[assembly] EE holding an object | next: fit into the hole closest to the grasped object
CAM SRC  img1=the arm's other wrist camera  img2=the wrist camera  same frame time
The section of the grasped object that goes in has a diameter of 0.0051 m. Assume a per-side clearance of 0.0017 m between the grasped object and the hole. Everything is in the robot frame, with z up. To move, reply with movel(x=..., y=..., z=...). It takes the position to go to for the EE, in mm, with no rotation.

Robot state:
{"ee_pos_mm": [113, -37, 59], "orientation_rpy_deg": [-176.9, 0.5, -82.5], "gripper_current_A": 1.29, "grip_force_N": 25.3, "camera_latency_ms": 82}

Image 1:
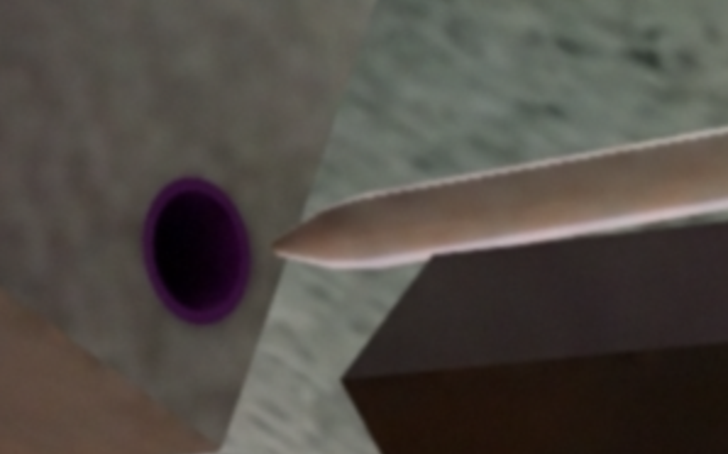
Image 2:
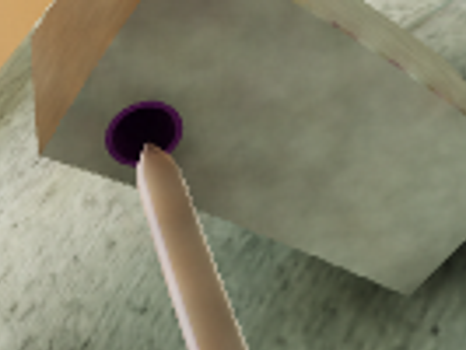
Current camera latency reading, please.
82 ms
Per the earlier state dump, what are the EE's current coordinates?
[113, -37, 59]
